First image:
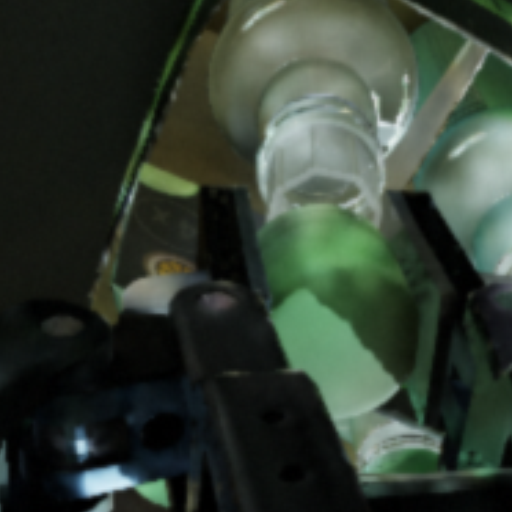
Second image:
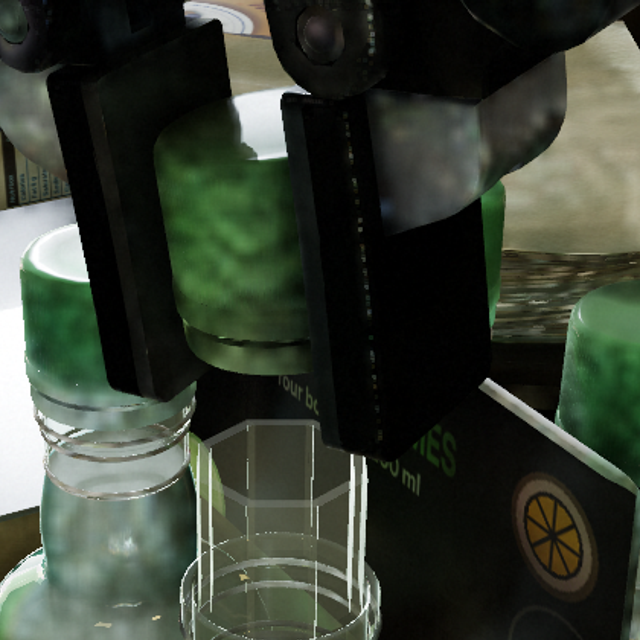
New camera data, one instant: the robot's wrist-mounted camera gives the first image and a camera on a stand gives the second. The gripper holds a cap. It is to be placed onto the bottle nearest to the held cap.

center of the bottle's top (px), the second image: [281, 461]
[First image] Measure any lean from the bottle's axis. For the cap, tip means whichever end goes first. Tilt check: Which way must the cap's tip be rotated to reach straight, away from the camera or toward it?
The tip must be rotated 3.1° toward the camera.
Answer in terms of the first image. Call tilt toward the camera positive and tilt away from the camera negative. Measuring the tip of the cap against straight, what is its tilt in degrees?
-3.1°
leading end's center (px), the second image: [299, 322]
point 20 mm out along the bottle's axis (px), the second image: [282, 303]
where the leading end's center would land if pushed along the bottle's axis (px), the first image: [313, 223]
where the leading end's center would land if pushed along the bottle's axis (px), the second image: [297, 464]
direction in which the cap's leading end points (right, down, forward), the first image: [0.05, -0.37, 0.93]
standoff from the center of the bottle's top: 18.1 mm
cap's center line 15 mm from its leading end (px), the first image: [329, 322]
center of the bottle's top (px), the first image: [324, 220]
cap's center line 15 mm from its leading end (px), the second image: [281, 193]
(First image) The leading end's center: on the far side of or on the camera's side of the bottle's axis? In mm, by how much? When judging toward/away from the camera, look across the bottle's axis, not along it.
0.4 mm to the far side
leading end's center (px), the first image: [315, 276]
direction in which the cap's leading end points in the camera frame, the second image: [0.16, 0.86, 0.48]
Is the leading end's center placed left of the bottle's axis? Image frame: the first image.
yes
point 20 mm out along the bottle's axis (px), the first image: [327, 279]
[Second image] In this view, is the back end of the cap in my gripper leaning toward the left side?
Yes
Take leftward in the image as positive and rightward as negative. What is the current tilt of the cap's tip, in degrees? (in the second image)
-7.9°
